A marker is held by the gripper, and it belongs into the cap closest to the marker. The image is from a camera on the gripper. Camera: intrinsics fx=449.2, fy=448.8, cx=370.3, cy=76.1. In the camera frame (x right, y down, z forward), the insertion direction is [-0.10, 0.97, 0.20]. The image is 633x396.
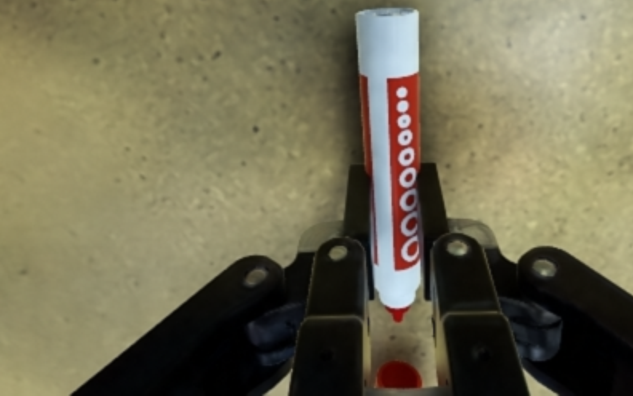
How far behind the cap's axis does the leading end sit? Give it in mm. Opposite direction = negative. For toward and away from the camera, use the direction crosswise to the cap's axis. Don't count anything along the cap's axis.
0.2
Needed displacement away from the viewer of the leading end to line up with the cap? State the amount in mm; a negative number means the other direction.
-0.2
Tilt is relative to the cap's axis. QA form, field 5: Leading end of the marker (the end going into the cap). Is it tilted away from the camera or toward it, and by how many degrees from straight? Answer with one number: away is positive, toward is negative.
4.9°
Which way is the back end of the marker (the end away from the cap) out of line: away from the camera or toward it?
Toward it
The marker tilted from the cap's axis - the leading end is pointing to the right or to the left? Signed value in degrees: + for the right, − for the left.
7.6
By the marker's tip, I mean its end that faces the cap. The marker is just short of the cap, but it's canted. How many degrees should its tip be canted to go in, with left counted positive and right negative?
+7.6°
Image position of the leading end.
(398, 318)
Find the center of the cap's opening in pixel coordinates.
(399, 378)
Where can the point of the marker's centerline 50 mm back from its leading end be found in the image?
(393, 191)
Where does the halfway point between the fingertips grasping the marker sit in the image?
(393, 186)
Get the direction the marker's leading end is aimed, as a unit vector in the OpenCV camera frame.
[0.05, 0.96, 0.26]
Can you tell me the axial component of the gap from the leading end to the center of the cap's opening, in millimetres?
24.1 mm
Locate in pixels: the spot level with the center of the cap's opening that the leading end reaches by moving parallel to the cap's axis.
(390, 376)
